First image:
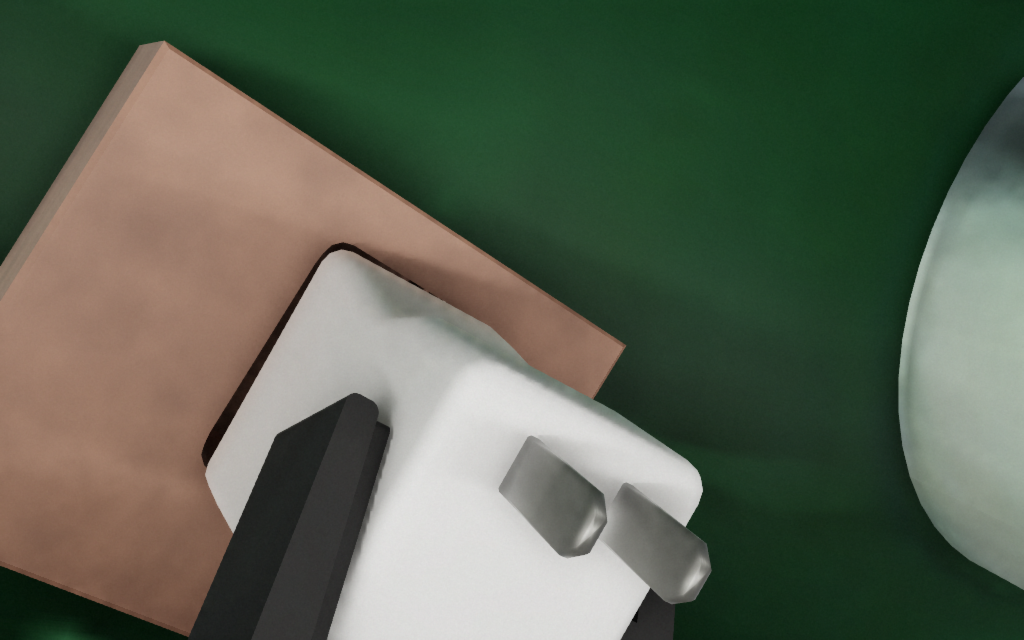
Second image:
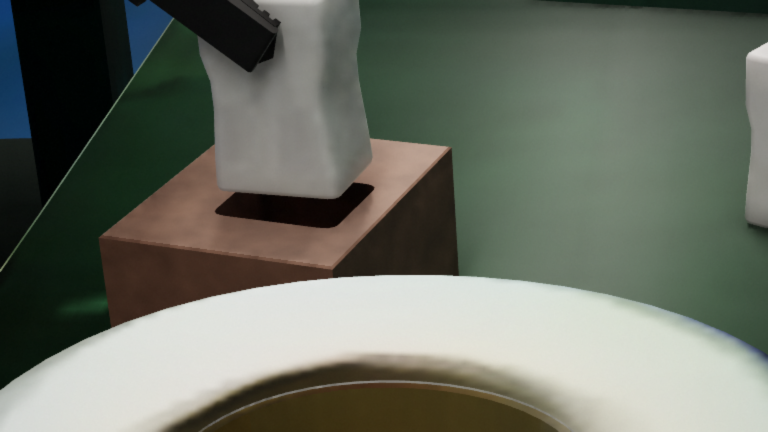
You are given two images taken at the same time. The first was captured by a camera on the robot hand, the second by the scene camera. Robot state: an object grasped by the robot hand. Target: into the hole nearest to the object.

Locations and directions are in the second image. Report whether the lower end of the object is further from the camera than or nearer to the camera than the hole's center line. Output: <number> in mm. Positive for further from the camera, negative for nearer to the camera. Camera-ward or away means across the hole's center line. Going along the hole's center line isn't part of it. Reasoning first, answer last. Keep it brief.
The second image: leading end at (296, 176), hole at (295, 199)
The first image: leading end at (355, 402), hole at (352, 395)
Let g be the gap along the axis, d the offset away from the second image's camera, and s the offset to the right in the second image
s ≈ 1.0 mm
In the second image it looks 7.0 mm out along the axis: 0.91 g + 0.41 d = 7.0
In the first image it looks 1.2 mm out along the axis: 0.38 g - 0.63 d - 0.67 s = 1.2
Solving: g = 7.1 mm, d = 1.3 mm
Answer: 1.3

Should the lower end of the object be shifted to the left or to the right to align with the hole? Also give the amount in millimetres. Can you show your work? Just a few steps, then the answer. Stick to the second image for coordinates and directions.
Leading end at (296, 176), hole at (295, 199)
Gap along the axis ≈ 7.0 mm
Pushed straight in, it lands at (298, 197)
Its miss has a component of 3.2 px to the right
Scale that way ≈ 3.23 px/mm
Offset = 3.2 / 3.23 = 1.0 mm
Answer: 1.0 mm left

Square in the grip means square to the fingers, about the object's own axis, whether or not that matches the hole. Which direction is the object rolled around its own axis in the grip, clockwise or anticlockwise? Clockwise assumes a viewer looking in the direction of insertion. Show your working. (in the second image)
Across its leading end, its midline runs from (236, 172) to (357, 181)
Square in the fingers, that would run from (237, 171) to (356, 181)
So it's rolled about 2° anticlockwise
Answer: Anticlockwise

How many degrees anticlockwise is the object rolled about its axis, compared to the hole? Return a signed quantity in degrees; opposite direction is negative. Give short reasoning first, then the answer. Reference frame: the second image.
Across its leading end, its midline runs from (236, 172) to (357, 181)
Matched to the hole, that would run from (237, 170) to (355, 182)
So it's rolled about 3° anticlockwise
Answer: 3

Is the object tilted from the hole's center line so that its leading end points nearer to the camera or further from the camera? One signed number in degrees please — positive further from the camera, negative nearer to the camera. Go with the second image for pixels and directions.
-1

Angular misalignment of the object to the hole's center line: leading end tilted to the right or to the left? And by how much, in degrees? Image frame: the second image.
1° right
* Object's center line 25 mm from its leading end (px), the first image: (400, 460)
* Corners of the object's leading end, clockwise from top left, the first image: (330, 240), (501, 333), (377, 550), (196, 478)
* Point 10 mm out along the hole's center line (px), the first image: (368, 414)
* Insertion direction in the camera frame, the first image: [-0.39, -0.22, 0.89]
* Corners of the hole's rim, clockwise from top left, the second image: (210, 214), (259, 171), (378, 185), (333, 229)
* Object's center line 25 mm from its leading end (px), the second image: (287, 100)
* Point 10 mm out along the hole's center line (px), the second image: (292, 169)
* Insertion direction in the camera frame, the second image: [0.07, 0.91, 0.42]
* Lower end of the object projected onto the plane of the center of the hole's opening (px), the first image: (344, 389)

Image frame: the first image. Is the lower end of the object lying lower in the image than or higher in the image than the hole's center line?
Higher

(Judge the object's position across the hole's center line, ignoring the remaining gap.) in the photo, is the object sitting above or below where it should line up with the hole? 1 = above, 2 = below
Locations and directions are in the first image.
1

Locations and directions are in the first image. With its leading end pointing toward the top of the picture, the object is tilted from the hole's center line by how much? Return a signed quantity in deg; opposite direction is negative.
1

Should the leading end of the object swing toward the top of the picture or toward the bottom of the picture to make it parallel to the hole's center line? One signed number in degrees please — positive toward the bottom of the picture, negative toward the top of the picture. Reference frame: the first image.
1
